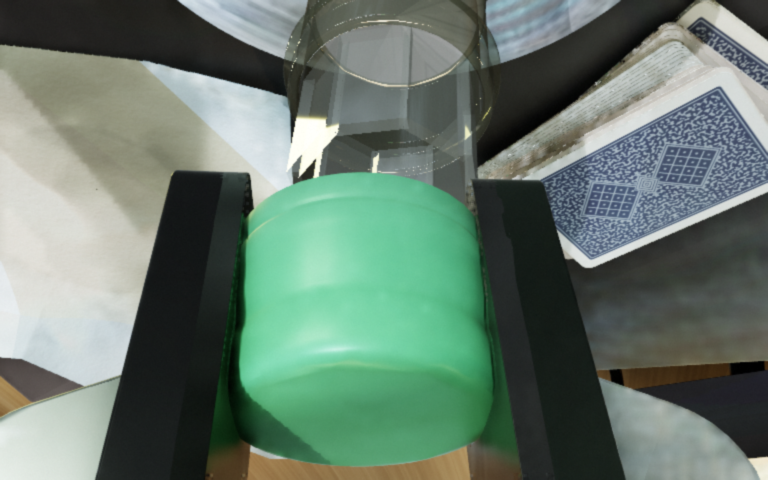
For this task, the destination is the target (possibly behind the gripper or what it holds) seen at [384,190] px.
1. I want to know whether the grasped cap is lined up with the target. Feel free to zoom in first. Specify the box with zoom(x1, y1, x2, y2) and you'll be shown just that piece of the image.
zoom(150, 40, 580, 470)
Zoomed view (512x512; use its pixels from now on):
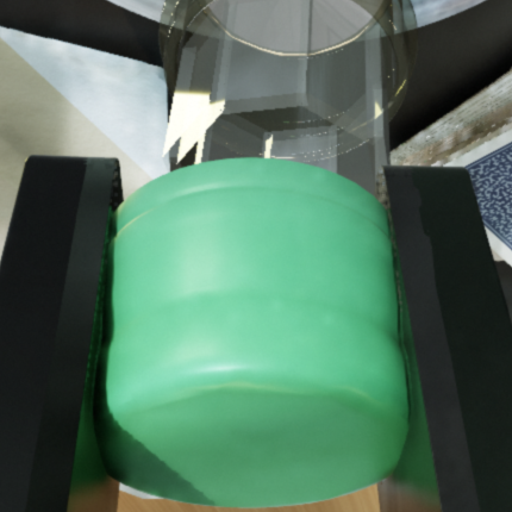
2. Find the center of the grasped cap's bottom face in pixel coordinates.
(251, 251)
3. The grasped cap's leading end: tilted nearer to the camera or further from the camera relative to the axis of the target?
nearer
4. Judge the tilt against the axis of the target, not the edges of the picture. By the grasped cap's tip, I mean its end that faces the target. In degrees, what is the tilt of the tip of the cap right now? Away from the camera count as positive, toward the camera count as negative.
-3.4°
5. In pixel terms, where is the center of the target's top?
(279, 179)
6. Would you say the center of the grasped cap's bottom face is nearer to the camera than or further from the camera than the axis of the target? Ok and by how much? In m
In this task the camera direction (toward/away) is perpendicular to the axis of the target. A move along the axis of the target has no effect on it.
0.004 m further
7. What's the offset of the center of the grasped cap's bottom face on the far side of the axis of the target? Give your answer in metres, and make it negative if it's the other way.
0.004
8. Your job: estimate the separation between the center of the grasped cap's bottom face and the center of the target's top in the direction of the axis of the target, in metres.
0.005
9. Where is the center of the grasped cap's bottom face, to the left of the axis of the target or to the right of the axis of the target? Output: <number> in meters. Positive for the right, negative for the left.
-0.002
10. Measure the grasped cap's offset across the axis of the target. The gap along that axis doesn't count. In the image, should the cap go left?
No
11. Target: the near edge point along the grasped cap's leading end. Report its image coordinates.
(258, 154)
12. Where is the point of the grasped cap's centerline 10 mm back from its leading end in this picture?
(251, 353)
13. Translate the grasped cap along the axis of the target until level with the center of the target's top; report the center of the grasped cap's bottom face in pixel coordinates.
(255, 204)
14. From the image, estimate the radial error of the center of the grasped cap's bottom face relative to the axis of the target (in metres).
0.004
